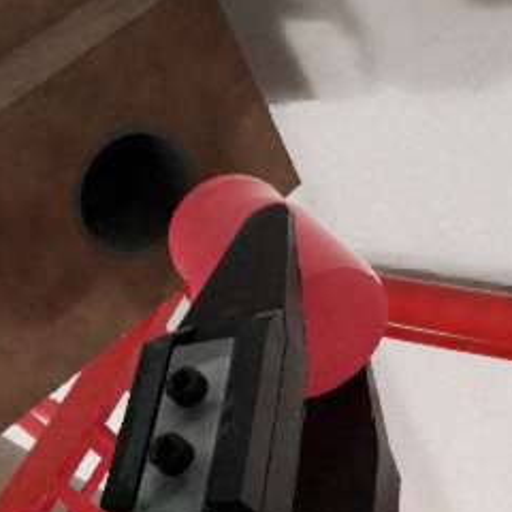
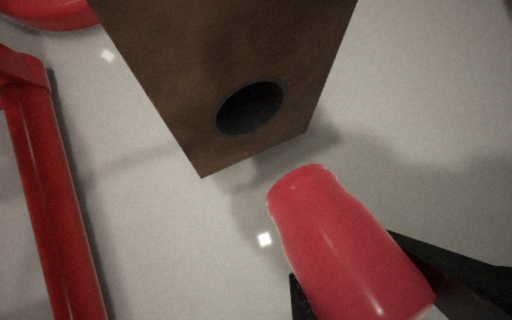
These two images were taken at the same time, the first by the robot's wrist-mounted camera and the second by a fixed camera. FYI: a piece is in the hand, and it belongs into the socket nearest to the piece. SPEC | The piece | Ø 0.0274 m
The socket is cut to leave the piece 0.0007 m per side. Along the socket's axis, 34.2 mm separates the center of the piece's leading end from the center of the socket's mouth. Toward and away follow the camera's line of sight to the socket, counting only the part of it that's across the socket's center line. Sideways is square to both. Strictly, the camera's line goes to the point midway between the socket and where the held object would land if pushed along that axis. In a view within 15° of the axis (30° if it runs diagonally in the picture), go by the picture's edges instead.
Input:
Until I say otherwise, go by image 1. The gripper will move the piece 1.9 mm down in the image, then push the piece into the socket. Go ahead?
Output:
No. Tilt the piece's tail end 14° up in the image and 5° away from the camera, pivoting on its leading end. Then make that move, and push it straight in.
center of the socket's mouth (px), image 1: (135, 193)
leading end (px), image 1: (223, 227)
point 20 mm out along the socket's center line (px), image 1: (181, 216)
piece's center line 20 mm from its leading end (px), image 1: (266, 276)
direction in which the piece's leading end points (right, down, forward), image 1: [-0.38, -0.26, 0.88]
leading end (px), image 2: (296, 187)
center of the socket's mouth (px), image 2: (250, 111)
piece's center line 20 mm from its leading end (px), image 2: (331, 241)
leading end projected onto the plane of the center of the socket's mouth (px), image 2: (252, 113)
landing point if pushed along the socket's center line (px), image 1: (139, 186)
